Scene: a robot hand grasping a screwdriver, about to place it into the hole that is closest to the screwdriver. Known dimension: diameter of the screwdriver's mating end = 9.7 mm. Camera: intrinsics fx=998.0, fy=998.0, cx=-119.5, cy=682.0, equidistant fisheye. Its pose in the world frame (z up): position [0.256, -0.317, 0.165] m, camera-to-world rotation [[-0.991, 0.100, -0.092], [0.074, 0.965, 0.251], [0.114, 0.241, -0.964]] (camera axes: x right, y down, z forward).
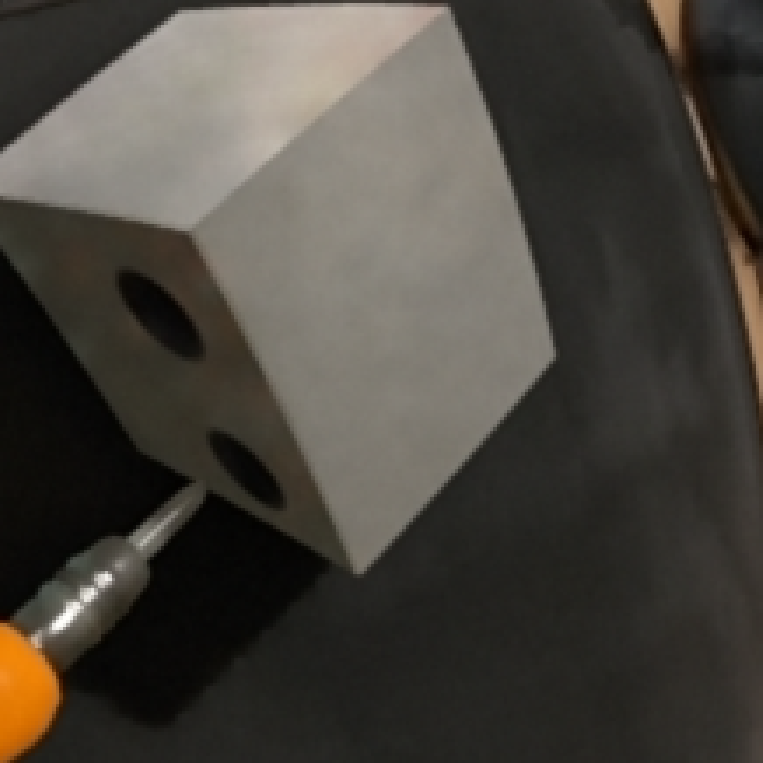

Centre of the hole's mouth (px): (246, 470)
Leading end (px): (207, 481)
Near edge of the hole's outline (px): (258, 458)
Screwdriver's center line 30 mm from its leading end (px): (55, 628)
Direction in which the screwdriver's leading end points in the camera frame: [0.73, -0.67, 0.13]
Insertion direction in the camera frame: [0.72, -0.69, -0.09]
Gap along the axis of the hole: 6 mm
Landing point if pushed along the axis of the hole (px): (236, 452)
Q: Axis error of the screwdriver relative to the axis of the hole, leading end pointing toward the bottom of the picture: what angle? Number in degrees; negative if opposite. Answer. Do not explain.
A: 0
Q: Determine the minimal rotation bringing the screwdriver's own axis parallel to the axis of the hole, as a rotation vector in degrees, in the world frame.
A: [-7, 9, 4]
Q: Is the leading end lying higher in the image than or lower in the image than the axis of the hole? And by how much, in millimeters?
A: Higher, 3 mm
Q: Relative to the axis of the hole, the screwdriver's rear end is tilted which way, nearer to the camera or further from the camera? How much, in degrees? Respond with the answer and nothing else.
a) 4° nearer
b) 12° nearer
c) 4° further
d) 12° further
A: b
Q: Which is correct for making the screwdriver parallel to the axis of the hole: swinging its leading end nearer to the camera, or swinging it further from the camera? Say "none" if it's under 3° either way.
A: Nearer
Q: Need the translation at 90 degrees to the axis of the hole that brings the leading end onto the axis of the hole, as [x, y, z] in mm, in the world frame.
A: [-2.0, 2.4, -1.1]
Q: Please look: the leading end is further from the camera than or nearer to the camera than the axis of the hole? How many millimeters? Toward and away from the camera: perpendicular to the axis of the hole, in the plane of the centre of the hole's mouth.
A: Nearer, 2 mm
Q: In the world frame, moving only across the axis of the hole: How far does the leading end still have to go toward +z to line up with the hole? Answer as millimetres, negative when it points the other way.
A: -1
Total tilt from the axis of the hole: 12°
